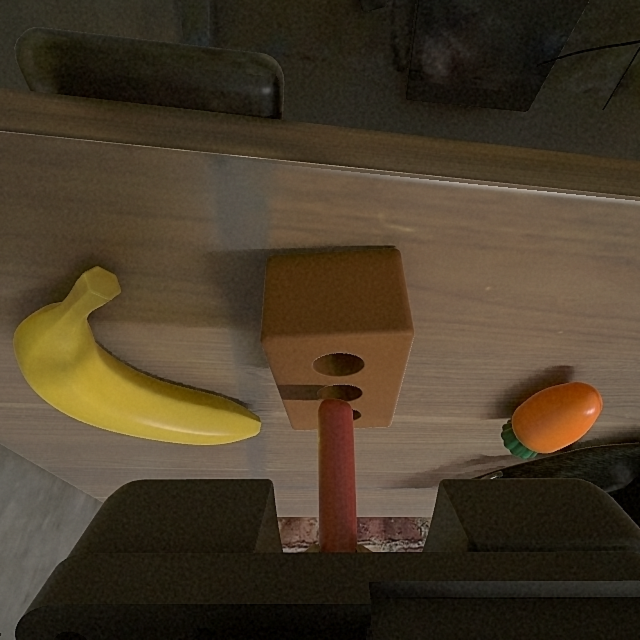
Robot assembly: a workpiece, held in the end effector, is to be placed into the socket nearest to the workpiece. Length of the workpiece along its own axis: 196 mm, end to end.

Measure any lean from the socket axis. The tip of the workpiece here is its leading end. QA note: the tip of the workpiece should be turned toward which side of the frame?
Left
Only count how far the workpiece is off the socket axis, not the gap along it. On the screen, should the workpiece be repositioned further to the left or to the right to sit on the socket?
It should be repositioned further to the right.
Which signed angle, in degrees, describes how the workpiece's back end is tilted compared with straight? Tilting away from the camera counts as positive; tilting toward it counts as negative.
-3.9°
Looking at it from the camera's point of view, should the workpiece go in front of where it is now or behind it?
behind
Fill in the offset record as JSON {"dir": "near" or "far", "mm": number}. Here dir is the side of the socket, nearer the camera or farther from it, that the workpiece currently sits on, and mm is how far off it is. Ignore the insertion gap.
{"dir": "near", "mm": 2.0}
